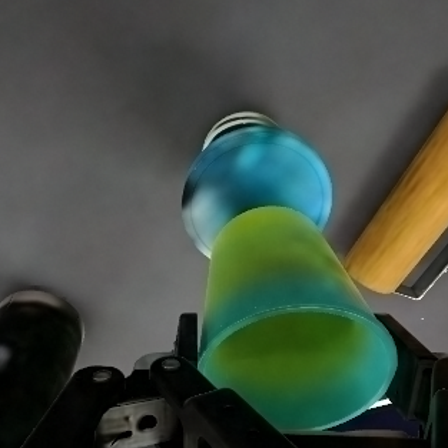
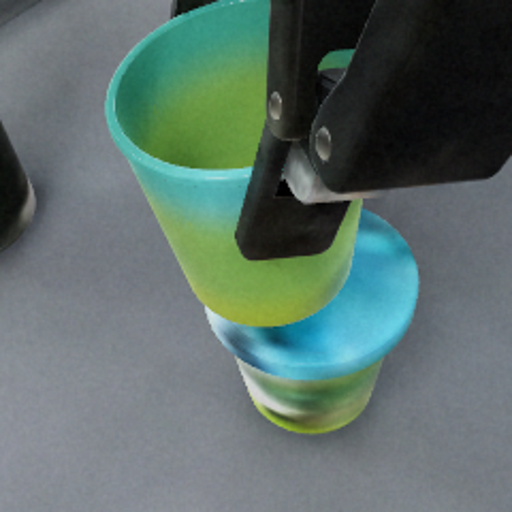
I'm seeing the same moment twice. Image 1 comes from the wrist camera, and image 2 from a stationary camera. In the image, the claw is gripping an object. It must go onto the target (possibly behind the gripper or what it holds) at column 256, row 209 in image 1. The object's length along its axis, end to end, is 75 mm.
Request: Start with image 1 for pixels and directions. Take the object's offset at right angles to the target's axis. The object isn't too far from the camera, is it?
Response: Yes, it is.
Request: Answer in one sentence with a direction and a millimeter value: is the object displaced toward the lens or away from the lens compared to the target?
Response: It is displaced 14.4 mm away from the lens.
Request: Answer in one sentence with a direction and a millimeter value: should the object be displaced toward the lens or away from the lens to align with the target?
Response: It should be displaced 14.4 mm toward the lens.
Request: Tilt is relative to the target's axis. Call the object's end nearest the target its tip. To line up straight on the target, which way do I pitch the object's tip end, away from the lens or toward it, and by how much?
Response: Away from the lens, 2°
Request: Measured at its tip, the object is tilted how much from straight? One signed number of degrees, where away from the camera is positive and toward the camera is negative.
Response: -2°
